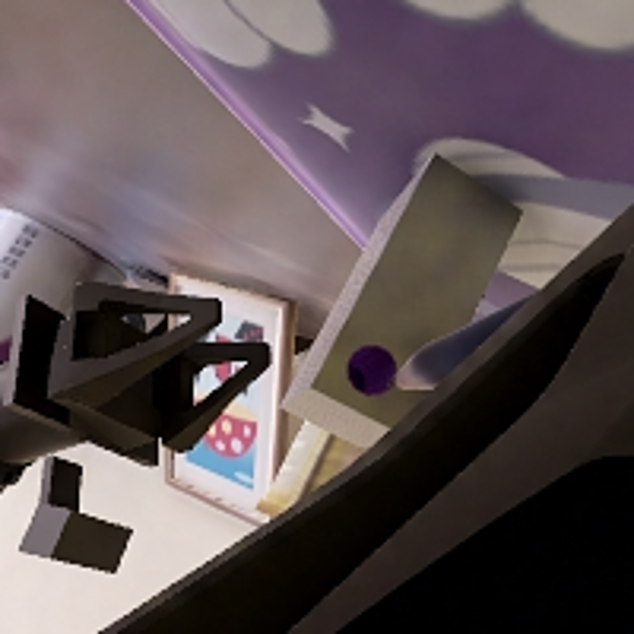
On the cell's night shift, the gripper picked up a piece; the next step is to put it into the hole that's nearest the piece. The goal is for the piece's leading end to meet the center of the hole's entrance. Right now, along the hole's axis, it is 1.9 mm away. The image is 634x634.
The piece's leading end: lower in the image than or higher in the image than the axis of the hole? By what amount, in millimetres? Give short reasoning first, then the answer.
Leading end at [390, 384], hole at [372, 370]
Gap along the axis ≈ 1.9 mm
Pushed straight in, it lands at [387, 385]
Its miss has a component of 14.9 px toward the bottom of the picture
Scale that way ≈ 5.57 px/mm
Offset = 14.9 / 5.57 = 2.7 mm
=> 2.7 mm lower
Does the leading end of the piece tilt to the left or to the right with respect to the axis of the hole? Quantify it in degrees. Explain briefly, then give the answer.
Leading end at [390, 384]
30 mm back along its center line: [454, 358]
If it were straight, that would be at [443, 362]
The difference has a component of 11.3 px to the right
At about 6.76 px/mm, that's 11.3 / 6.76 = 1.7 mm
Its rear end leans asin(1.7 / 30) = 3° that way, so its leading end points to the left
=> 3 deg left
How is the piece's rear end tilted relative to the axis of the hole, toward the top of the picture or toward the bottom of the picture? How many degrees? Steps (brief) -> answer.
Leading end at [390, 384]
30 mm back along its center line: [454, 358]
If it were straight, that would be at [443, 362]
The difference has a component of 5.0 px toward the top of the picture
At about 7.02 px/mm, that's 5.0 / 7.02 = 0.7 mm
Its rear end leans asin(0.7 / 30) = 1° that way, so its leading end points toward the bottom of the picture
=> 1 deg up
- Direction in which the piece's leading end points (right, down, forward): [-0.44, 0.14, 0.88]
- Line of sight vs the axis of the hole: 15 deg
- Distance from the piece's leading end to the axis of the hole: 3.9 mm
